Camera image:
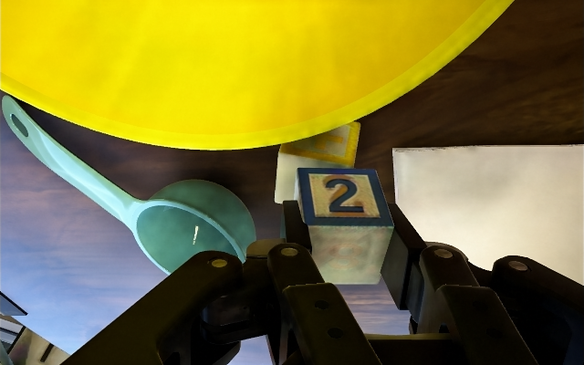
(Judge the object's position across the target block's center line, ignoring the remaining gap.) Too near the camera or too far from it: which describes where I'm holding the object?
Too near the camera.
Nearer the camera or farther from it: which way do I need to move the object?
Farther from it.
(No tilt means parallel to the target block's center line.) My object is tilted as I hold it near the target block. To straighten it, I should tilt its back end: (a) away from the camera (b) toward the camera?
a
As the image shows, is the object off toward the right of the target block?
Yes
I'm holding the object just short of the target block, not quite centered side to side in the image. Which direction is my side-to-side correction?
Leftward.
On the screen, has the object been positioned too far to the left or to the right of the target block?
It has been positioned too far to the right.
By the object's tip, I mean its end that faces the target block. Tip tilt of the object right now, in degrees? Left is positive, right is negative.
+14°
